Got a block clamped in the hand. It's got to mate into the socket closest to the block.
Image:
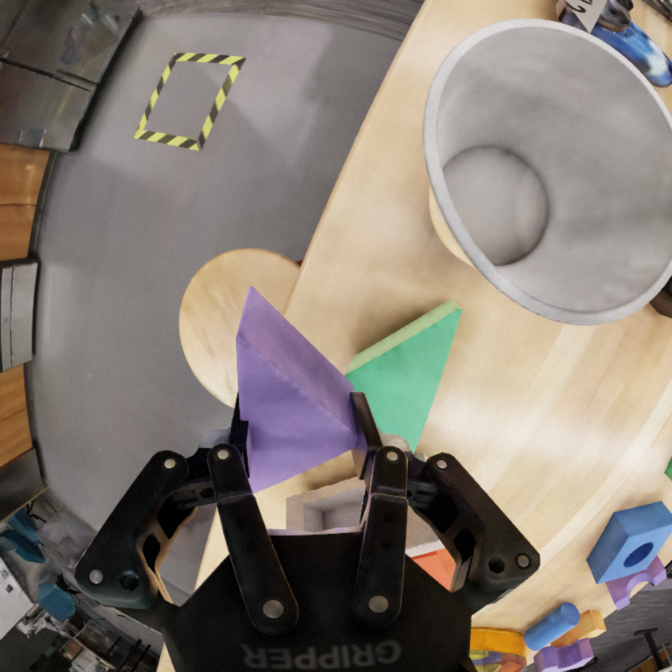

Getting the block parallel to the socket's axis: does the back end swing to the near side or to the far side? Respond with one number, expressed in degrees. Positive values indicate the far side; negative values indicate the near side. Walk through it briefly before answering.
If it were straight, the block would be seen about 47° from end-on
It's seen about 51° from end-on
Its back end leans 51 - 47 = 4° to the far side, so its leading end points to the near side
Answer: -4
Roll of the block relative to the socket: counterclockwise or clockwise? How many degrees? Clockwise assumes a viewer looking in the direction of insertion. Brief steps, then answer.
Across its leading end, its midline runs from (251, 467) to (359, 411)
Matched to the socket, that would run from (251, 463) to (360, 415)
So it's rolled about 4° counterclockwise
Answer: 4 degrees counterclockwise
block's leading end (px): (299, 443)
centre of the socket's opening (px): (349, 517)
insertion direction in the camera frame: [0.53, 0.62, 0.58]
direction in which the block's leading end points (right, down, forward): [0.59, 0.62, 0.52]
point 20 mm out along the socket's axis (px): (333, 510)
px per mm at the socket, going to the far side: 1.2
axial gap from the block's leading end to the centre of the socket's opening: 75.5 mm
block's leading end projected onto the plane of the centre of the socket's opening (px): (367, 486)
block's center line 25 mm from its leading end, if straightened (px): (268, 421)
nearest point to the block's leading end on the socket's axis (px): (275, 483)
